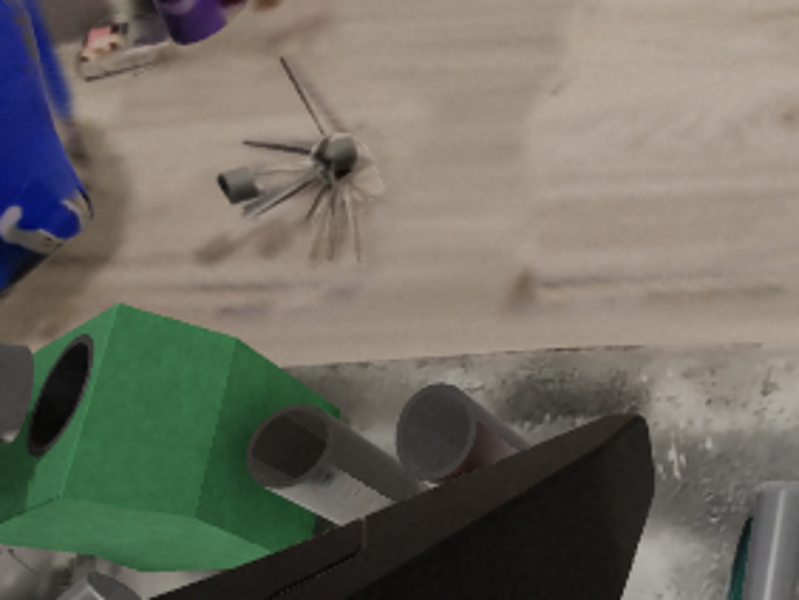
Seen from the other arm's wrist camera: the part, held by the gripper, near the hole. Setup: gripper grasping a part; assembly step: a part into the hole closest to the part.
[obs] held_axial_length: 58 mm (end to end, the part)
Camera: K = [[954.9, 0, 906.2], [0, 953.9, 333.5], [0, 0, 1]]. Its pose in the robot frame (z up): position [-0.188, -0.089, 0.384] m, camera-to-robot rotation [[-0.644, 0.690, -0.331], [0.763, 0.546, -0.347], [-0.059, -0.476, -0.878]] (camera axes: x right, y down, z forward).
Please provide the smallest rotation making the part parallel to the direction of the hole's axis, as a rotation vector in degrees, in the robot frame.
[3, -10, -5]
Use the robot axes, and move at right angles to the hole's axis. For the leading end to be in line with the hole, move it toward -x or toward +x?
-x
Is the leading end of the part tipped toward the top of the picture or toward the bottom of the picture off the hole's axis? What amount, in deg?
up, 11°
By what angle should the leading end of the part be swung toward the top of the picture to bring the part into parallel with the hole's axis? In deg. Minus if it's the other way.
-11
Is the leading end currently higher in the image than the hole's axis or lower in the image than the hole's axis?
lower
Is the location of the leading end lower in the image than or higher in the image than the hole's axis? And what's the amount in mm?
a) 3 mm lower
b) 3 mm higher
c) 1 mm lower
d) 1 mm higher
a
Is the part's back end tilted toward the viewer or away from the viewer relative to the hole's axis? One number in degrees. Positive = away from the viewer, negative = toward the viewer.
0
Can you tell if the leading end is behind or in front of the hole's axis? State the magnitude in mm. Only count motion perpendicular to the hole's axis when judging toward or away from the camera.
Can't tell exactly from this view: somewhere between 9 mm in front and 3 mm behind. I'd look again from closer, or from another side.
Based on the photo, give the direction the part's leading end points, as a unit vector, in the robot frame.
[-0.54, 0.21, -0.82]
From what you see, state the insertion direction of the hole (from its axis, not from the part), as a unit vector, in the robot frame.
[-0.37, 0.29, -0.88]
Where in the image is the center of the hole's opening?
(60, 394)
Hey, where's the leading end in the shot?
(16, 393)
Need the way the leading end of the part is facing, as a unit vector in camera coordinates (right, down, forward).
[0.55, 0.13, 0.82]
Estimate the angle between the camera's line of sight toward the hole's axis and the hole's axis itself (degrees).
74°
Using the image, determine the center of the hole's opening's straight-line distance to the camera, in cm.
45.8 cm
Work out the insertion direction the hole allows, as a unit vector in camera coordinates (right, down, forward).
[0.52, 0.32, 0.79]
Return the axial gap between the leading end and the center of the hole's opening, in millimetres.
11 mm
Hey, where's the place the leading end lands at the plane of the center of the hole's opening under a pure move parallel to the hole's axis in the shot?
(56, 402)
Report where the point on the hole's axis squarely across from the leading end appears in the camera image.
(20, 385)
